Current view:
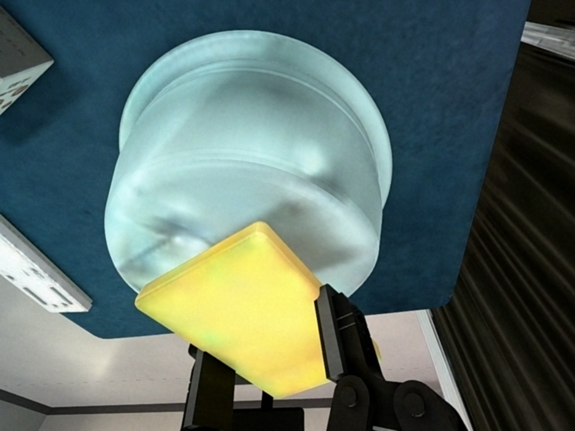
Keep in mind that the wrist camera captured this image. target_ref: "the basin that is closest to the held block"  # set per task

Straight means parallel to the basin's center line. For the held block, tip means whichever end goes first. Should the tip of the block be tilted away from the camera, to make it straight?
No
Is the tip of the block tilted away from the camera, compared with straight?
Yes
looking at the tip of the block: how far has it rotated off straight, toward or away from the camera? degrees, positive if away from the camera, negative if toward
+9°
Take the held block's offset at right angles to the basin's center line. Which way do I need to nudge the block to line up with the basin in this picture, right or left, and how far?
Left, 20.3 mm
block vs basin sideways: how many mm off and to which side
20.3 mm, right
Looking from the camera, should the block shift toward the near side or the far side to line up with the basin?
Far side
